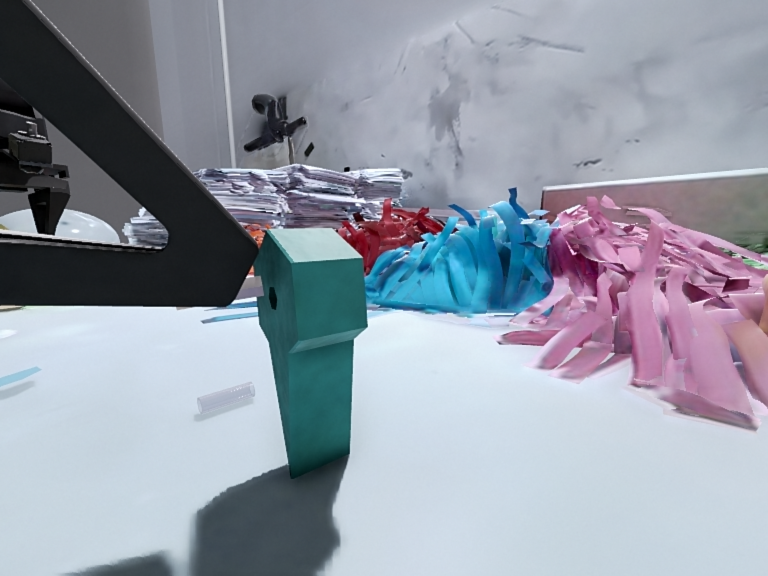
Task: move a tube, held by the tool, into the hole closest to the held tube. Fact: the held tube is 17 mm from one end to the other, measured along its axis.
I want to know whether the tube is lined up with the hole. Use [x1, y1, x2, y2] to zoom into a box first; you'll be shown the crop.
[210, 250, 310, 350]
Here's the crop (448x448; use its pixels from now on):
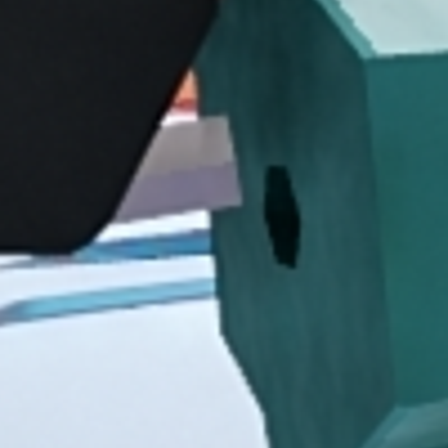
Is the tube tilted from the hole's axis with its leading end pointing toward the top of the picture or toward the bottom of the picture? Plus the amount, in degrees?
Up, 3°
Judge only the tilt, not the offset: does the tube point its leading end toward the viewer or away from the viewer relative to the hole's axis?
Toward
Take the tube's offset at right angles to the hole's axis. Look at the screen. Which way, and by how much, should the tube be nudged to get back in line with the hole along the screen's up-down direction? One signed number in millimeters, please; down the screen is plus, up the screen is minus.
+3.1 mm
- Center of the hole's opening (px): [281, 216]
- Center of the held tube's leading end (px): [233, 159]
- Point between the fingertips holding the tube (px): [157, 108]
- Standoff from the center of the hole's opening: 2.3 mm
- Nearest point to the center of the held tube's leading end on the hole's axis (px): [235, 222]
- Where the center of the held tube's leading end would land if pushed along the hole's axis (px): [280, 154]
